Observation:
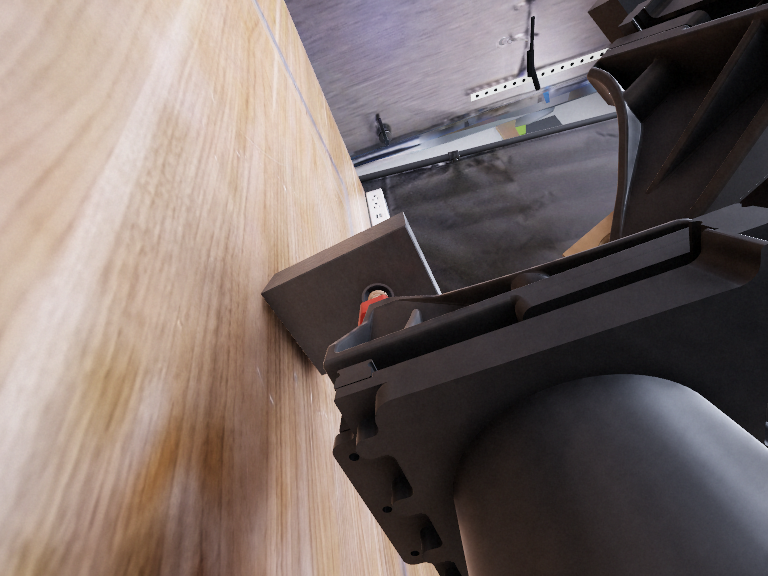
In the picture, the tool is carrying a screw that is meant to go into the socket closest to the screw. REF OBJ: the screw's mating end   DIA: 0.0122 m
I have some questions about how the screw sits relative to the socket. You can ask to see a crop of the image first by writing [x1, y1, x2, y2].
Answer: [330, 230, 430, 330]
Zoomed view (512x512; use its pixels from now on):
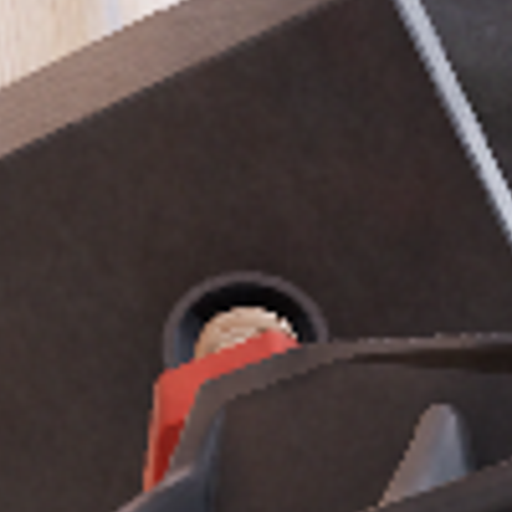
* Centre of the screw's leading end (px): (245, 351)
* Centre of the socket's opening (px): (246, 347)
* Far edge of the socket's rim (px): (244, 409)
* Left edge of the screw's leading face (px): (194, 351)
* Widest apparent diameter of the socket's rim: 144 px
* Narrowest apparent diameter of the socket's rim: 126 px
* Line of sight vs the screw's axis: 26°
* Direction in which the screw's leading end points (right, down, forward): [-0.08, -0.40, 0.91]
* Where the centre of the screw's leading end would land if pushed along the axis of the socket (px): (246, 324)

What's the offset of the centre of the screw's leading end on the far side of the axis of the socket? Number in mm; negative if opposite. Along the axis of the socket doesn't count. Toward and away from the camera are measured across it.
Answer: -3.2

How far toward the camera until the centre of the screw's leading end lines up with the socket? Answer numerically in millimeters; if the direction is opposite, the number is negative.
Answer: -3.2
